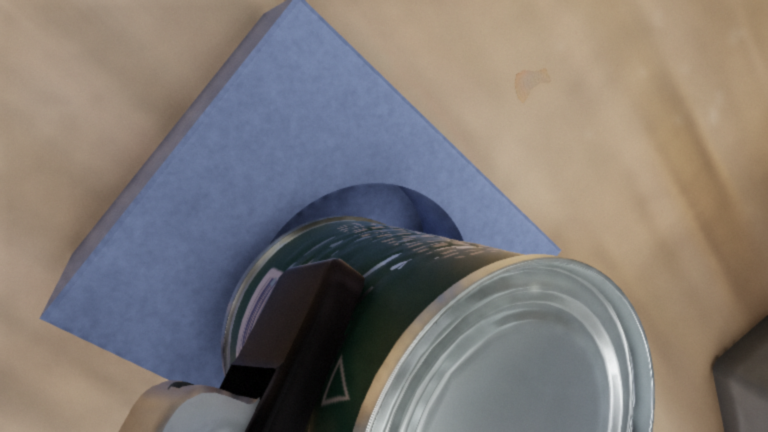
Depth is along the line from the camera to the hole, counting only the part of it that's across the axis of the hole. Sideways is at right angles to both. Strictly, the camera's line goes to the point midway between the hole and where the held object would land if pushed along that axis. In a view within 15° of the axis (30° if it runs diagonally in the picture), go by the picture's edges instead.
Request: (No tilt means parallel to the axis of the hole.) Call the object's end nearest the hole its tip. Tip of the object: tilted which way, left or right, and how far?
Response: 11° to the left
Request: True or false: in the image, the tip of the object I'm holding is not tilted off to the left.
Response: False
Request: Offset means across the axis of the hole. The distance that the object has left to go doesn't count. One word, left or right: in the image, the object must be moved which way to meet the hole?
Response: right
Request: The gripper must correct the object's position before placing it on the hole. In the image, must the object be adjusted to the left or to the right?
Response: To the right
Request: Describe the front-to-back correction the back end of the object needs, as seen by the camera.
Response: Leaning away from the camera
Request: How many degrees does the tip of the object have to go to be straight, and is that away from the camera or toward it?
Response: 2°, toward the camera
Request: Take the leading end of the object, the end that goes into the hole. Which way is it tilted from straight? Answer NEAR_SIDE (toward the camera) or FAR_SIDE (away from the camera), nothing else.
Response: FAR_SIDE
